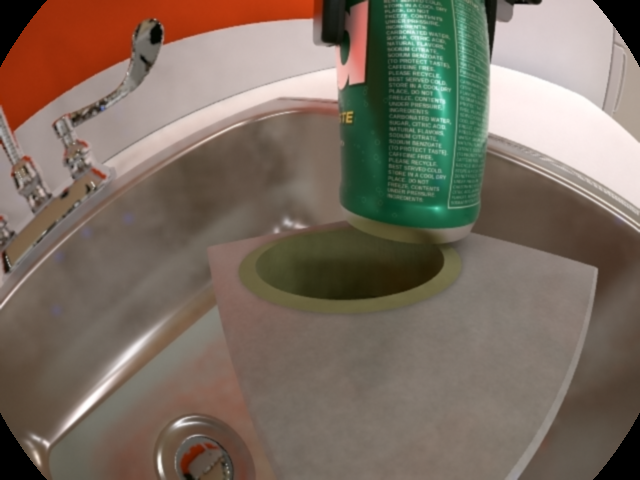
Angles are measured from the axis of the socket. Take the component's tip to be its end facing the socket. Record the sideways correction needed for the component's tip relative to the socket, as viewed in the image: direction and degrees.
Right, 5°

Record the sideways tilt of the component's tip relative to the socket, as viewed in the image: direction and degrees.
Left, 5°

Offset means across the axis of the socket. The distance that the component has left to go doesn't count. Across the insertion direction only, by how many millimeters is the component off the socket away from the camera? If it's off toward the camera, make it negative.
+23 mm

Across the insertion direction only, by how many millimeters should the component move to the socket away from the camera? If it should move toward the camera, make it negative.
-23 mm

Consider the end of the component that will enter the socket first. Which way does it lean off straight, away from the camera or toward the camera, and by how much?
Away from the camera, 8°

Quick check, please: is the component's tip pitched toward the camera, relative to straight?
No

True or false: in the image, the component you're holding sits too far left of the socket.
False
